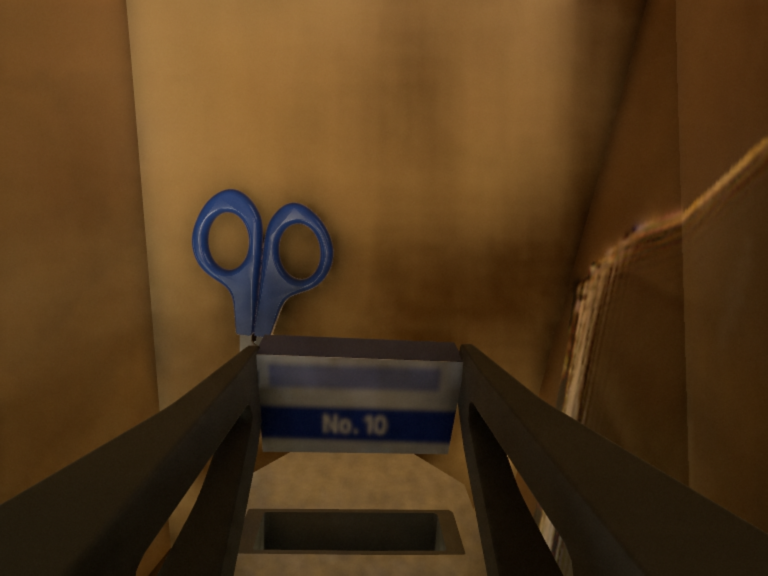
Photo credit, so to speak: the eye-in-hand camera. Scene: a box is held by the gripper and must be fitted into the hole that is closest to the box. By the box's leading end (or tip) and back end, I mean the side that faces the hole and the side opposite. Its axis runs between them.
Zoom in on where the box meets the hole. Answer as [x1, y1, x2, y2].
[200, 236, 540, 576]
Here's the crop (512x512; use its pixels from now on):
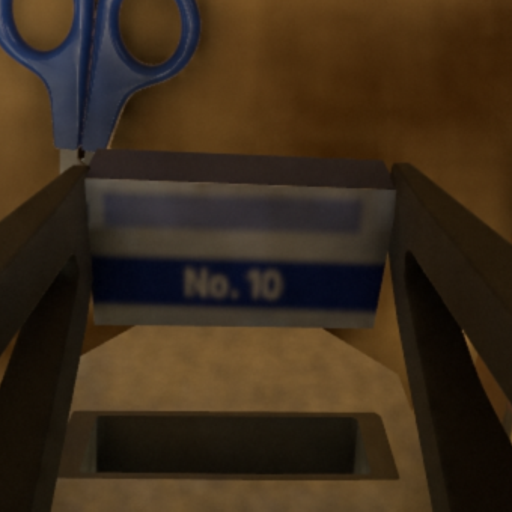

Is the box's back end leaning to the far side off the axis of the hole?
No

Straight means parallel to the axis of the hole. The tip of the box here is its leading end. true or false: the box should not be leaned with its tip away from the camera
true

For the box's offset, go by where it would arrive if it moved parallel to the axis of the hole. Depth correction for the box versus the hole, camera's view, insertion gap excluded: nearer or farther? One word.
nearer

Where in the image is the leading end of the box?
[236, 306]

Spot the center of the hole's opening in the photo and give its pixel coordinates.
[227, 443]

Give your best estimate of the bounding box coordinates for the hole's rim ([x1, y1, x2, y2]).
[78, 415, 371, 474]

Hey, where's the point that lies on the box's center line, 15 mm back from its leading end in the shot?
[240, 232]

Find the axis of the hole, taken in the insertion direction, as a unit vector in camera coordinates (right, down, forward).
[-0.05, 0.98, 0.20]

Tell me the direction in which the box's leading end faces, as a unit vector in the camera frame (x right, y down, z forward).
[-0.06, 0.96, 0.27]

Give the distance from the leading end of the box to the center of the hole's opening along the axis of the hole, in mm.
26.3

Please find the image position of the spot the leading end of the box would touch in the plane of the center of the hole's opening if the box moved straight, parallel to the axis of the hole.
[230, 431]
